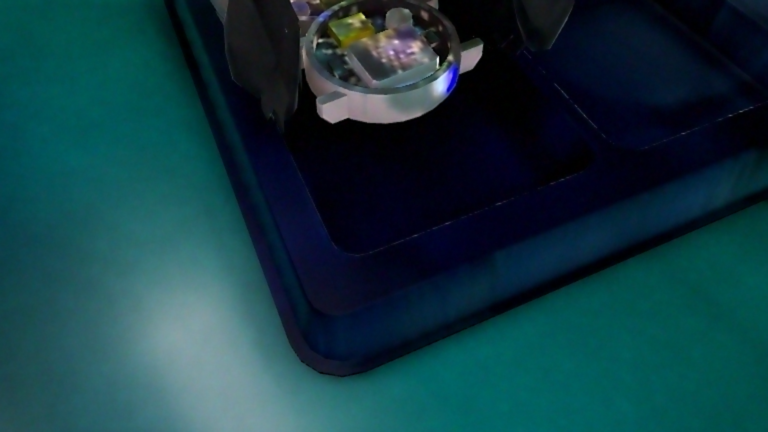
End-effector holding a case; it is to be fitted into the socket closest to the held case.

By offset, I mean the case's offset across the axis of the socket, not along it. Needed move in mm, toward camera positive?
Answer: 11.6 mm
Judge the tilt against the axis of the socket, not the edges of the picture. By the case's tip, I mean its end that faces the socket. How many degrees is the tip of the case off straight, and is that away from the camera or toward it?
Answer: 1.7°, away from the camera
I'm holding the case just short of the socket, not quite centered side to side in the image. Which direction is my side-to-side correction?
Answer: Rightward.
